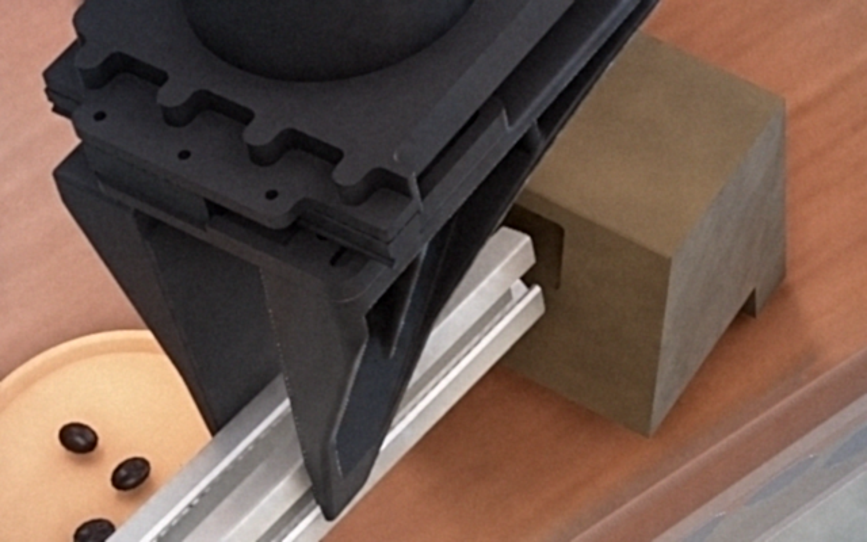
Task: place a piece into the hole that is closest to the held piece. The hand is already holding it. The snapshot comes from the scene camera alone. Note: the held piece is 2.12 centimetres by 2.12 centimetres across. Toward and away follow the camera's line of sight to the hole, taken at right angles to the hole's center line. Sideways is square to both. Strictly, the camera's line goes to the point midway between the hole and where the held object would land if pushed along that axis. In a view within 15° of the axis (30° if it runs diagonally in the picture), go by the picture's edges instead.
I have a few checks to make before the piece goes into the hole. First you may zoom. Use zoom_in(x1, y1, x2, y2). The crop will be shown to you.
zoom_in(380, 150, 610, 380)
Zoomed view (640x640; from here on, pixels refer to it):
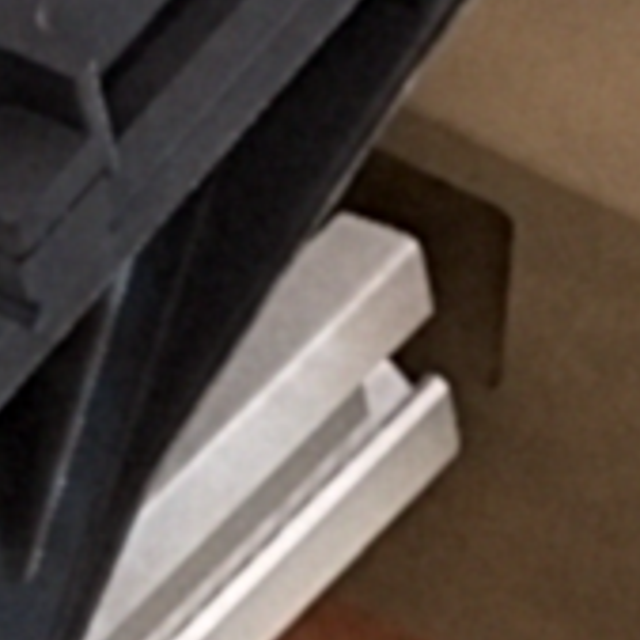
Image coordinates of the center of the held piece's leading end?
(325, 308)
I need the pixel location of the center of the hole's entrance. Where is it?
(378, 242)
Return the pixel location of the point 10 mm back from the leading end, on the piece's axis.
(245, 388)
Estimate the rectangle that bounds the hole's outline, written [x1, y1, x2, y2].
[246, 86, 515, 395]
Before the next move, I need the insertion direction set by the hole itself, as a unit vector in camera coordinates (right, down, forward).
[0.52, -0.68, 0.52]
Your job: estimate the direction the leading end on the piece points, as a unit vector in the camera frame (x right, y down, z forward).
[0.60, -0.59, 0.54]
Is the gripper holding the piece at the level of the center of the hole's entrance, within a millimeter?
no
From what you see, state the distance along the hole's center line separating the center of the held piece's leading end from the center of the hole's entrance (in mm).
7.5
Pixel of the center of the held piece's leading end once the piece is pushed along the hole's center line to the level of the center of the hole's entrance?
(377, 240)
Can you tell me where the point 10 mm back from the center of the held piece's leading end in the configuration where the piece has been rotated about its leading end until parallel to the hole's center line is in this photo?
(256, 400)
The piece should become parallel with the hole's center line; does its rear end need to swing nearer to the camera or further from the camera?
further
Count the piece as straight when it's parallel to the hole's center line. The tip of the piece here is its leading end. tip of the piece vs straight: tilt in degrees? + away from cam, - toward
+2°
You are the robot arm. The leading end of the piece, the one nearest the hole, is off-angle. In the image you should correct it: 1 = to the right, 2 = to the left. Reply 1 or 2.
2
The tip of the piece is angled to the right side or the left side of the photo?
It is angled to the right side.
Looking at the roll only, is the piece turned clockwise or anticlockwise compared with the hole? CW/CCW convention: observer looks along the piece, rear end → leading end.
anticlockwise
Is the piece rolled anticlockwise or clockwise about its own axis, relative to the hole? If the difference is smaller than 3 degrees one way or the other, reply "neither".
anticlockwise
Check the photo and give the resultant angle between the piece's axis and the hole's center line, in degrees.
7
